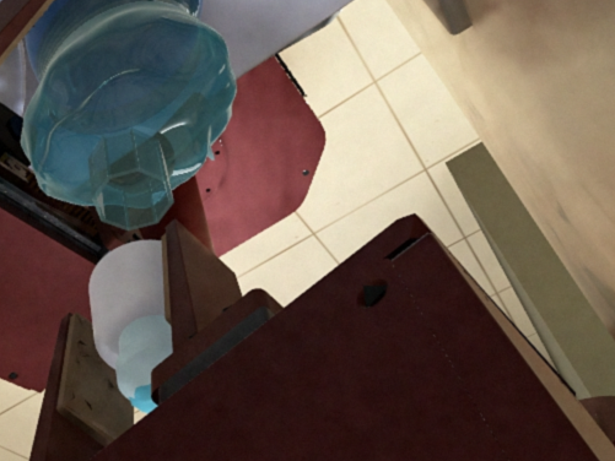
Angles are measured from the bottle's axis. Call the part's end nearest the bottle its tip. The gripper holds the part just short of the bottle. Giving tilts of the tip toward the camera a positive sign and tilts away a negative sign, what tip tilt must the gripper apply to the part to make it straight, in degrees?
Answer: +9°
